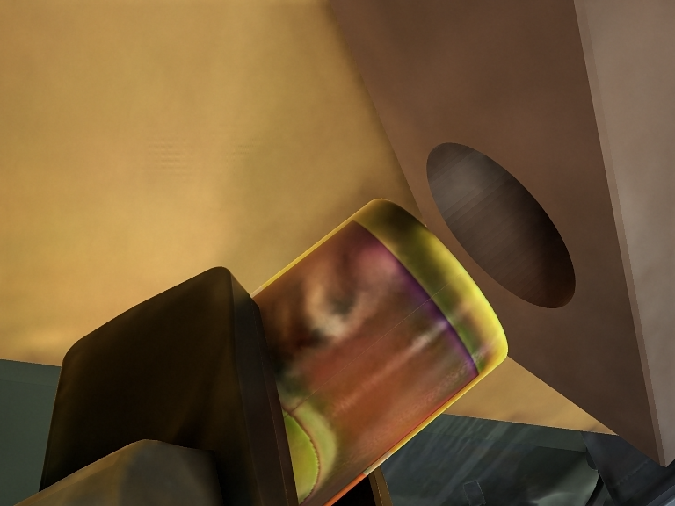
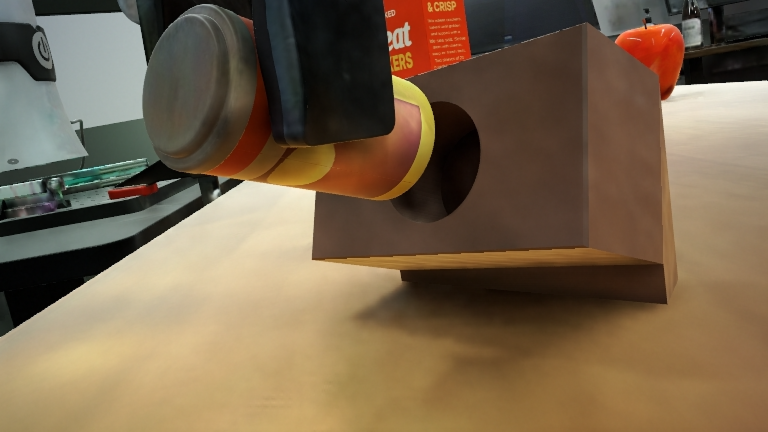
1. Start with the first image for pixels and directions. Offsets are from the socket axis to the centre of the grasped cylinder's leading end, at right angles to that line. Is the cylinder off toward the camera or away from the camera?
toward the camera
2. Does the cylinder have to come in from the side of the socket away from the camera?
No
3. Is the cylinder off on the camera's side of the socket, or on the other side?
the camera's side
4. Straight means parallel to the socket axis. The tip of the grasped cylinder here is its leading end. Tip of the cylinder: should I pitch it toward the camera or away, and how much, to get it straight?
Away, 4.8°
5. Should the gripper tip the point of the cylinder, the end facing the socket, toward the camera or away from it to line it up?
Away from it
